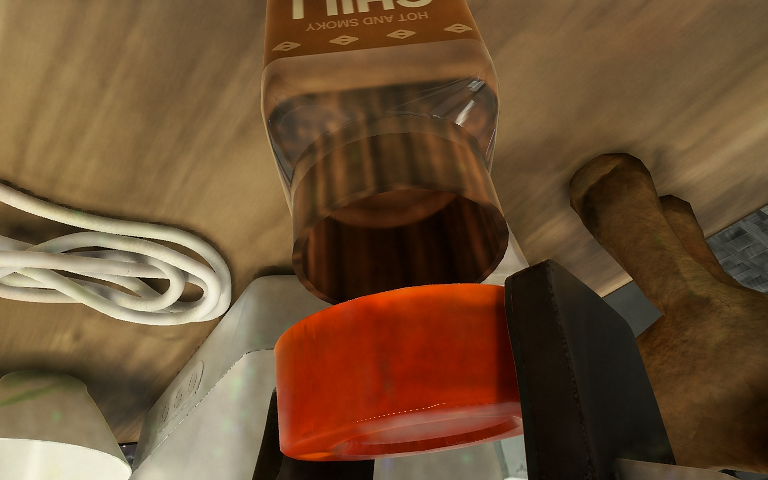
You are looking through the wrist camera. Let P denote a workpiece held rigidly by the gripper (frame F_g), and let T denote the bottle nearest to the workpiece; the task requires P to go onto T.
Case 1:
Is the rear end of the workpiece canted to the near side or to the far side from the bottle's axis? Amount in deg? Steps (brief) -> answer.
Leading end at (412, 340)
10 mm back along its center line: (422, 402)
If it were straight, that would be at (421, 399)
The difference has a component of 3.6 px to the far side
At about 2.33 px/mm, that's 3.6 / 2.33 = 1.5 mm
Its rear end leans asin(1.5 / 10) = 9° that way, so its leading end points to the near side
Answer: far side, 9 degrees
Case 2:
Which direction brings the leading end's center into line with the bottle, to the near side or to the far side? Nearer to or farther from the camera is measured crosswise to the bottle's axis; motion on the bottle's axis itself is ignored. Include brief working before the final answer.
Leading end at (412, 340), bottle at (401, 258)
Gap along the axis ≈ 13.2 mm
Pushed straight on, it lands at (402, 274)
Its miss has a component of 16.4 px to the far side
Scale that way ≈ 3.23 px/mm
Offset = 16.4 / 3.23 = 5.1 mm
Answer: near side
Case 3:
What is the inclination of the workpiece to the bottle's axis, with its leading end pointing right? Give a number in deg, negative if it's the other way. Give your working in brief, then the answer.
Leading end at (412, 340)
10 mm back along its center line: (422, 402)
If it were straight, that would be at (421, 399)
The difference has a component of 0.1 px left
At about 6.5 px/mm, that's 0.1 / 6.5 = 0.0 mm
Its rear end leans asin(0.0 / 10) = 0° that way
Answer: 0
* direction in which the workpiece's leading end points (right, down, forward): [-0.12, -0.86, 0.49]
